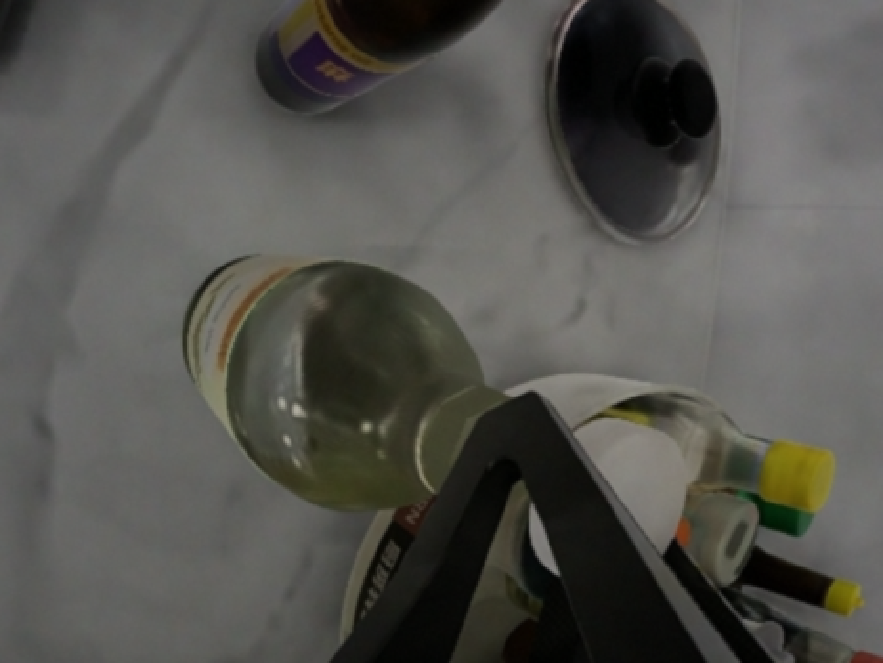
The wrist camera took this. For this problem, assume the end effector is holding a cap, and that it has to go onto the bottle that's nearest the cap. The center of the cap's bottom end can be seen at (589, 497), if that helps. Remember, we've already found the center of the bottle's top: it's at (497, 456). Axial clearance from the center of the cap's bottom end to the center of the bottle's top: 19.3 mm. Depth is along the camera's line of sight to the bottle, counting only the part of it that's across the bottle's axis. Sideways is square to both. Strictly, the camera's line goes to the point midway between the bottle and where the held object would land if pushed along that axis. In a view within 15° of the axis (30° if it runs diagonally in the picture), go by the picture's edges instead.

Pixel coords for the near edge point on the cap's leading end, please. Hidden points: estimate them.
(535, 474)
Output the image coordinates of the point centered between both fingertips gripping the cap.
(564, 451)
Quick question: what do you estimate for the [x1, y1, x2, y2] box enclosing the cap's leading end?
[525, 416, 643, 573]
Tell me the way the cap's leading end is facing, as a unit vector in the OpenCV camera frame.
[-0.68, -0.08, 0.73]
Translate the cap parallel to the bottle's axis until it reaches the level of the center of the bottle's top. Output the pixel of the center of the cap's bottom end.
(523, 468)
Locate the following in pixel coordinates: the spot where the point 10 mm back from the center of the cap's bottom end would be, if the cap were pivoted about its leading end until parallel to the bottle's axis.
(630, 513)
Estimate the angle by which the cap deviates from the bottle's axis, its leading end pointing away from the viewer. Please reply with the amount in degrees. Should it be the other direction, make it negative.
0
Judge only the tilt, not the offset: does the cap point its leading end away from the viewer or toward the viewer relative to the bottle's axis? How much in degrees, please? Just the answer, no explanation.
0°
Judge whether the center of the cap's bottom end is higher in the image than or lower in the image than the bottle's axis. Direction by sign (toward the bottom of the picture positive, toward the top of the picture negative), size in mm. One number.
+0.2
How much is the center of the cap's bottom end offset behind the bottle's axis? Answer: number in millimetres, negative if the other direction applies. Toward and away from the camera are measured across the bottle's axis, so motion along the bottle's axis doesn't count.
+8.0
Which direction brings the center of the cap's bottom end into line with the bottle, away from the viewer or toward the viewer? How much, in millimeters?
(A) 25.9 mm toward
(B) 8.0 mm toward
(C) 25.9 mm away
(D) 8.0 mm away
B
